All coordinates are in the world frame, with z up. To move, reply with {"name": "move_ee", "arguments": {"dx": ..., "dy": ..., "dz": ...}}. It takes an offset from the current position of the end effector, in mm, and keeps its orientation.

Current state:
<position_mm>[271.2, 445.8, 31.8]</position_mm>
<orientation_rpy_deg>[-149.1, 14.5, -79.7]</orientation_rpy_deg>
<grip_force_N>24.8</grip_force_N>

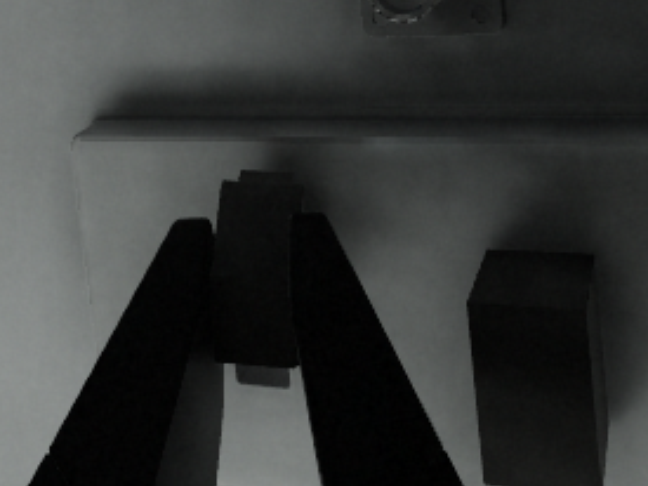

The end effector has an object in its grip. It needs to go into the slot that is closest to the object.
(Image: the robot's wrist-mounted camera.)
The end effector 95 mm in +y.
{"name": "move_ee", "arguments": {"dx": 0.0, "dy": 95.0, "dz": 0.0}}

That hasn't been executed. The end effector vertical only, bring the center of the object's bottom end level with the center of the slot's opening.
{"name": "move_ee", "arguments": {"dx": 0.0, "dy": 0.0, "dz": -3.0}}
